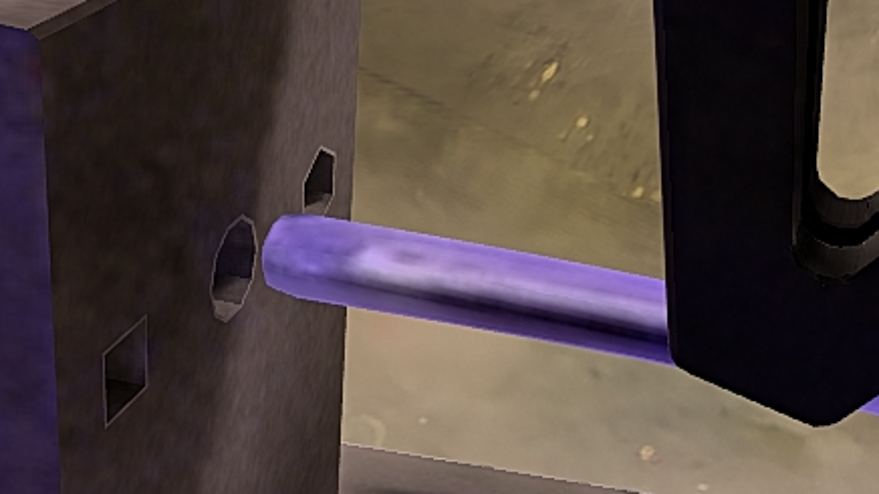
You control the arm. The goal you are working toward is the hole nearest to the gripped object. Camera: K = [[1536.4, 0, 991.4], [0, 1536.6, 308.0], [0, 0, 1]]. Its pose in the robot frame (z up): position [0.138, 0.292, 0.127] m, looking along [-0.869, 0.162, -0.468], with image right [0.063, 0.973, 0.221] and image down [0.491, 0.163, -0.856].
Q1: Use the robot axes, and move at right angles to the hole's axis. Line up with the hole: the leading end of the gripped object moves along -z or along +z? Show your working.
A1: Move toward the bottom of the picture ≈ 2.1 mm, along [0.52, -0.04, -0.85]
Move to the far side ≈ 1.7 mm, along [-0.85, 0.06, -0.52]
z: 2.1 × -0.85 + 1.7 × -0.52 = -2.7 mm
Final answer: -z
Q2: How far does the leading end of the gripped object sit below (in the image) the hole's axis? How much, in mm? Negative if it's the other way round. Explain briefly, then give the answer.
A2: Leading end at (268, 249), hole at (234, 268)
Gap along the axis ≈ 2.9 mm
Pushed straight in, it lands at (232, 242)
Its miss has a component of 25.6 px toward the top of the picture
Scale that way ≈ 12.32 px/mm
Offset = 25.6 / 12.32 = 2.1 mm
Final answer: -2.1
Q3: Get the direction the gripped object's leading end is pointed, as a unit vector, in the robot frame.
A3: [-0.08, -1.00, 0.00]
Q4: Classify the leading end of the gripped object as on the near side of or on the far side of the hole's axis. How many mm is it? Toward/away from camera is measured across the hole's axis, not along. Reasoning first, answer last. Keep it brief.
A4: Leading end at (268, 249), hole at (234, 268)
Gap along the axis ≈ 2.9 mm
Pushed straight in, it lands at (232, 242)
Its miss has a component of 8.1 px to the near side
Scale that way ≈ 4.79 px/mm
Offset = 8.1 / 4.79 = 1.7 mm
Final answer: 1.7 mm to the near side
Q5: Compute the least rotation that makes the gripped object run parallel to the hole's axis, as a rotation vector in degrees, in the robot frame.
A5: [0, 0, 1]
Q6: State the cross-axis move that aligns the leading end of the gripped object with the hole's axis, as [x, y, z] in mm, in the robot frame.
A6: [-0.4, 0.0, -2.7]
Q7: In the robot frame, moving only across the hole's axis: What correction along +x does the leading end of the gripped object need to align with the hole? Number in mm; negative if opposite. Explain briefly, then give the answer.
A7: Move toward the bottom of the picture ≈ 2.1 mm, along [0.52, -0.04, -0.85]
Move to the far side ≈ 1.7 mm, along [-0.85, 0.06, -0.52]
x: 2.1 × 0.52 + 1.7 × -0.85 = -0.4 mm
Final answer: -0.4
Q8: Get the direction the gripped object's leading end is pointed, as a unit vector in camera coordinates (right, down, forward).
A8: [-0.97, -0.21, -0.09]
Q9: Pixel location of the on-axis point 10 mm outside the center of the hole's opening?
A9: (358, 292)
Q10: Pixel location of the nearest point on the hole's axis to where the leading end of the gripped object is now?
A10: (270, 275)
